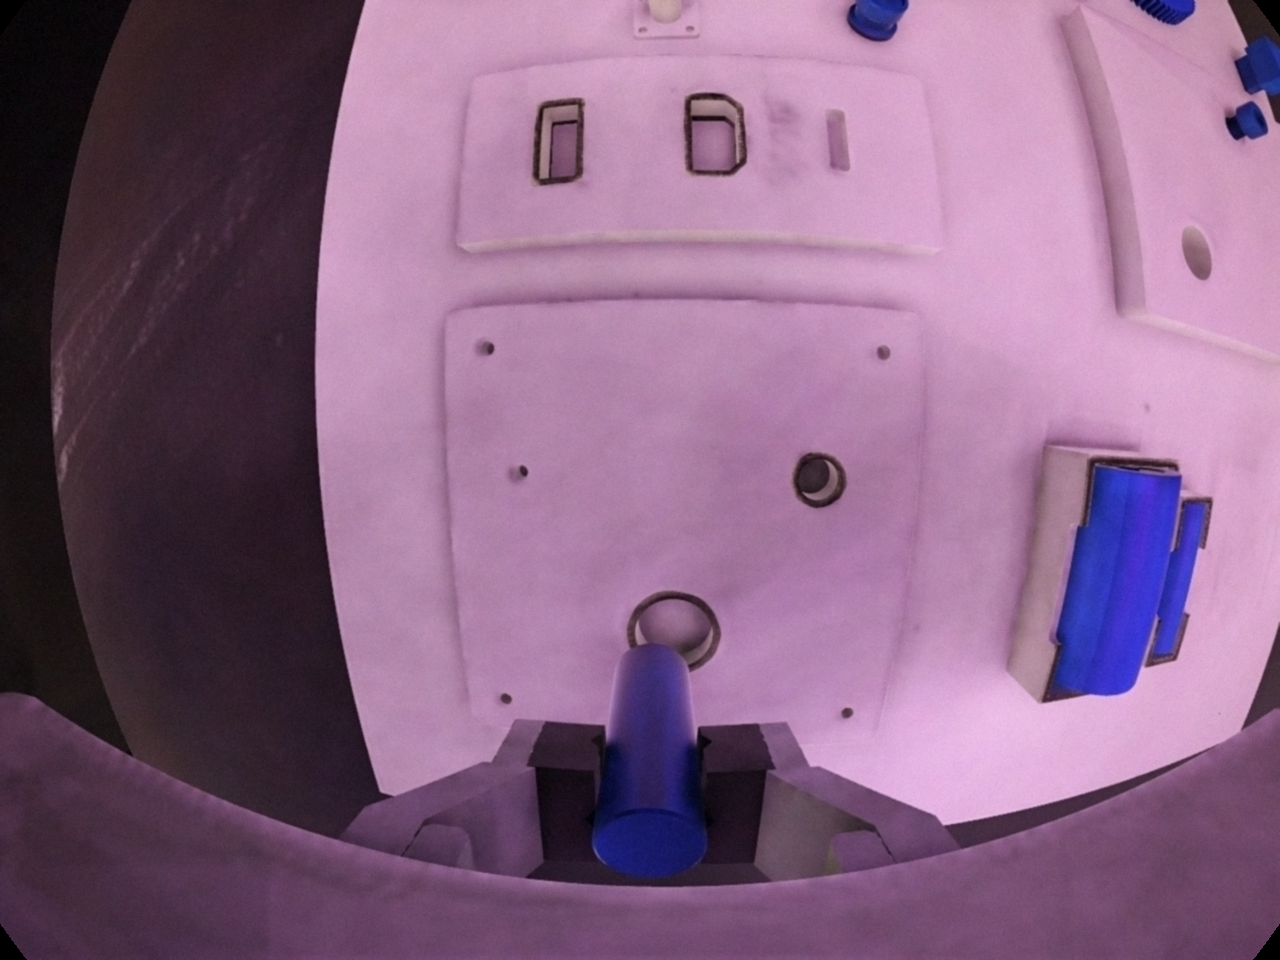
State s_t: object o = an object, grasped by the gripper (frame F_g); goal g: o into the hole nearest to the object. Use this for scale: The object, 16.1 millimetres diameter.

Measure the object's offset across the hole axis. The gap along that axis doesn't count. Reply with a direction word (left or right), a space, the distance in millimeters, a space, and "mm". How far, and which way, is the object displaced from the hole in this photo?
left 3.6 mm
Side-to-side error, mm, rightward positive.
-3.6 mm
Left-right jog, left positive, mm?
-3.6 mm
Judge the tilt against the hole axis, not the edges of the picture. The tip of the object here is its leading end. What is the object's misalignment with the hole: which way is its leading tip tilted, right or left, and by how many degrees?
Left, 4 degrees
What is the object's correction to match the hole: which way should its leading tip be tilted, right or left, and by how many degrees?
Right, 4 degrees
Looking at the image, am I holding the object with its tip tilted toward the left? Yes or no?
Yes
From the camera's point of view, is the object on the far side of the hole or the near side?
The far side
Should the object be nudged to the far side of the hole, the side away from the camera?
No
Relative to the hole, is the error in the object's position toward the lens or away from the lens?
Away from the lens
